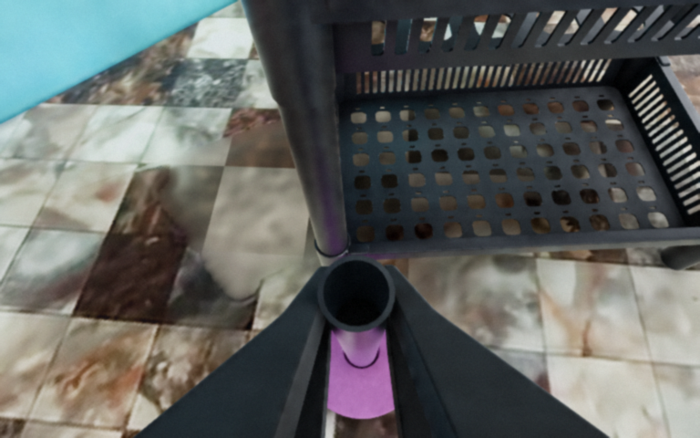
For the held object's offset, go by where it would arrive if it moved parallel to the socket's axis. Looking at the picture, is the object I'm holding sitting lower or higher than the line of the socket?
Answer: lower

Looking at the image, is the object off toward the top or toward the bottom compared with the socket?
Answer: It's off toward the bottom of the image.

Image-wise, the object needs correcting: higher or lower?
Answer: Higher

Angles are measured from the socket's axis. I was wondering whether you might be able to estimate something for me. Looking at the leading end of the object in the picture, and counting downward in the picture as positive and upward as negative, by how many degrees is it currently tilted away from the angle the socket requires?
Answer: -2°
